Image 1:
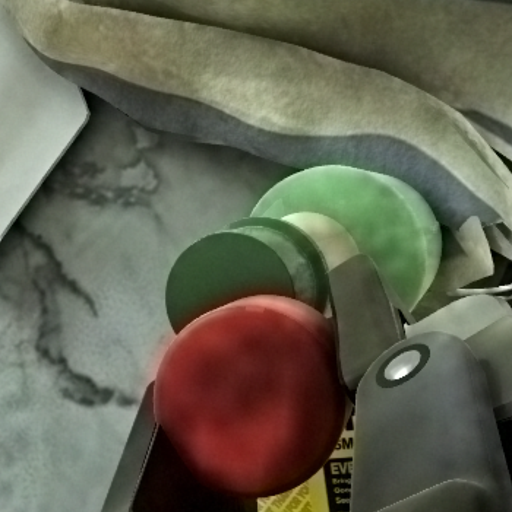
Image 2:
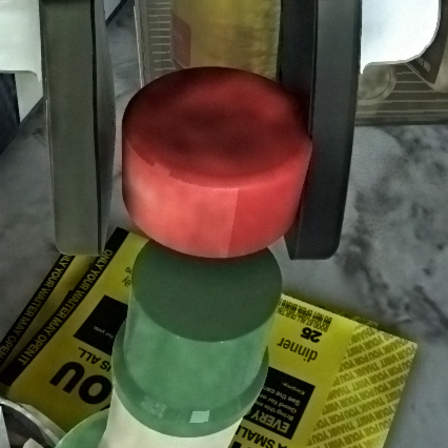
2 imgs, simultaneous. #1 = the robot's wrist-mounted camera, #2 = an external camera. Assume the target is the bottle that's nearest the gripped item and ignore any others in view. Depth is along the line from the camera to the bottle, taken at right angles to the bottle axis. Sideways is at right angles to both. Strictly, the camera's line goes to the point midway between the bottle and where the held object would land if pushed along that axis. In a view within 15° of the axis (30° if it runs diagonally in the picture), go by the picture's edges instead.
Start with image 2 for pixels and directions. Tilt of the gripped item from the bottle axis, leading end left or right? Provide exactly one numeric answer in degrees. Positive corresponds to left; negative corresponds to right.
0
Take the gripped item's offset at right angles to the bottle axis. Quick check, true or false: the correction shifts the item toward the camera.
True
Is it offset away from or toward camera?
Away
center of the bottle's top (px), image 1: (228, 299)
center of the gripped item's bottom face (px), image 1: (267, 381)
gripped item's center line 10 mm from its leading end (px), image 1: (251, 398)
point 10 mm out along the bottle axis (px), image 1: (208, 308)
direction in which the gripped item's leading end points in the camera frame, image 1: [0.19, 0.00, 0.98]
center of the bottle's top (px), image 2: (208, 276)
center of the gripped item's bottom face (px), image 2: (211, 190)
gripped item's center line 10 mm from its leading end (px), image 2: (217, 135)
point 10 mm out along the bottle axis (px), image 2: (216, 224)
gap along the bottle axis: 2.9 mm
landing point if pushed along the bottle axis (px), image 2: (209, 204)
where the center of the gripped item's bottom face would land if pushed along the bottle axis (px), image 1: (272, 376)
